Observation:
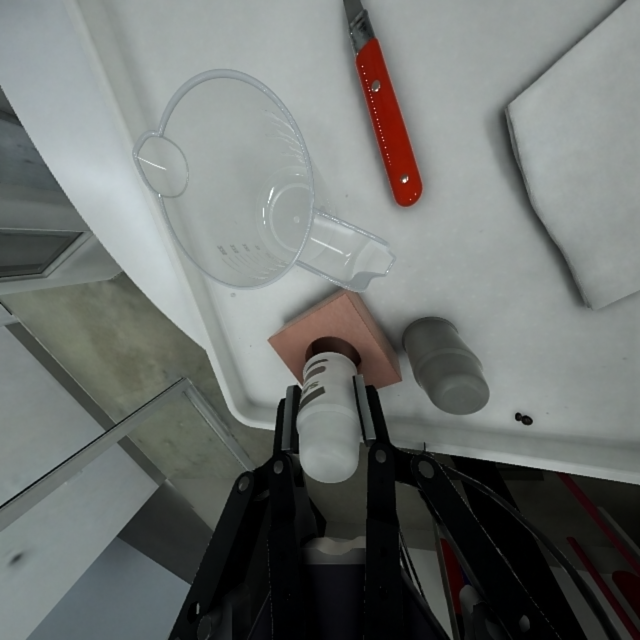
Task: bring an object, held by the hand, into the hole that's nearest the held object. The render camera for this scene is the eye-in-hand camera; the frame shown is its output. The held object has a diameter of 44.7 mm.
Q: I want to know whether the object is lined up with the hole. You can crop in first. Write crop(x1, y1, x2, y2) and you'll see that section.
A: crop(220, 320, 450, 550)
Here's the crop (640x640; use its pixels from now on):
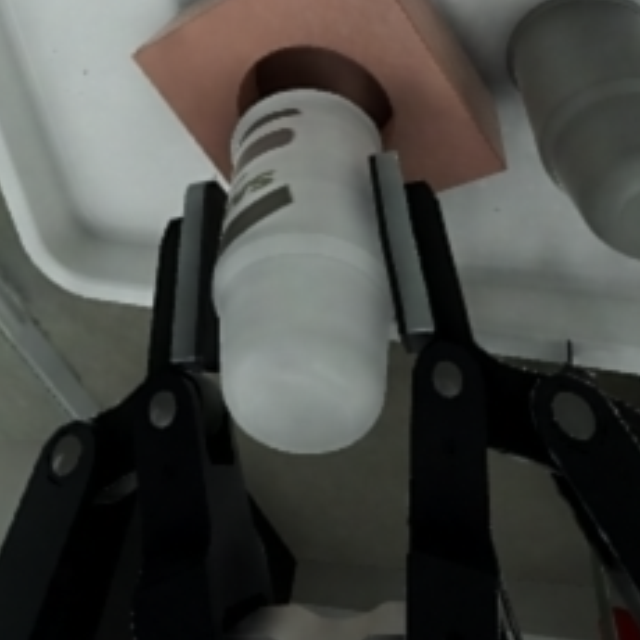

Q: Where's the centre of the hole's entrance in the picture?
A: (312, 117)

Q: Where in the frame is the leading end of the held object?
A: (306, 149)

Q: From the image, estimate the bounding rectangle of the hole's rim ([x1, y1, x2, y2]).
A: [237, 45, 394, 182]

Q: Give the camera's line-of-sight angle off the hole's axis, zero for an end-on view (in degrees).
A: 37

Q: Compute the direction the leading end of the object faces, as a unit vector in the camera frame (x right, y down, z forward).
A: [0.06, -0.39, 0.92]

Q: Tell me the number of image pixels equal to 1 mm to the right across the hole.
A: 3.3

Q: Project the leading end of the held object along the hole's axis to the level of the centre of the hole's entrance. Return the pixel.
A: (310, 136)

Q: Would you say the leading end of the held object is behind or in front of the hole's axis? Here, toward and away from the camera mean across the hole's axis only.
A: behind

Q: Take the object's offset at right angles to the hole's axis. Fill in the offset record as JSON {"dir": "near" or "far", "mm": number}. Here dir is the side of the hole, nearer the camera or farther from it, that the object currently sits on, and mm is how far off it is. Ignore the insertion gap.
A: {"dir": "far", "mm": 6.9}

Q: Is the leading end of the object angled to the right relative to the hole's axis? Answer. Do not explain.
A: no

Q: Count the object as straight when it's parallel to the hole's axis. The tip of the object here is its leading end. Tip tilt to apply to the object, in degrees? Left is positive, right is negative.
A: -12°

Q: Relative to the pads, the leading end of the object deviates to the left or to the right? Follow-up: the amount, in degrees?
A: 0 degrees
